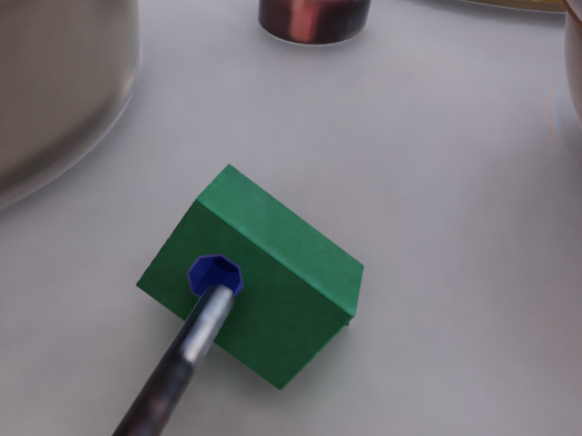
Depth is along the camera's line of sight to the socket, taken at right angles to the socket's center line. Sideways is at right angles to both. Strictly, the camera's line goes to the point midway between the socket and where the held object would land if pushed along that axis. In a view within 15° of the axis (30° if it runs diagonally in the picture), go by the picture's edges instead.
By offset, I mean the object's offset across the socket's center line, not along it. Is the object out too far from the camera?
Yes

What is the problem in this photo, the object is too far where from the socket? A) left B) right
B
